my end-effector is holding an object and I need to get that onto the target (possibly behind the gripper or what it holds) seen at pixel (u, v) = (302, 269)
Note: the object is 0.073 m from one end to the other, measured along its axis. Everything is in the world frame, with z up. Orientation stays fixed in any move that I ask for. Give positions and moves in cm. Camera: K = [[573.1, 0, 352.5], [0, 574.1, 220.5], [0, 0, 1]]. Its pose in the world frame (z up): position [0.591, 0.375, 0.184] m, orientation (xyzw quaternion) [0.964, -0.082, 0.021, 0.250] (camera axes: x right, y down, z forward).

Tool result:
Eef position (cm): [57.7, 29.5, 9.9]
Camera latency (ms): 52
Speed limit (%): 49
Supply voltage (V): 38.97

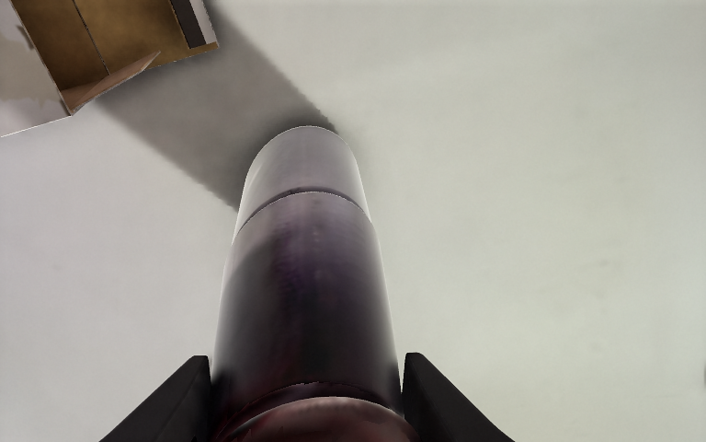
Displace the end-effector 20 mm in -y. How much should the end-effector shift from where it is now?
[0.0, -2.0, 0.0]

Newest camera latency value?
52 ms
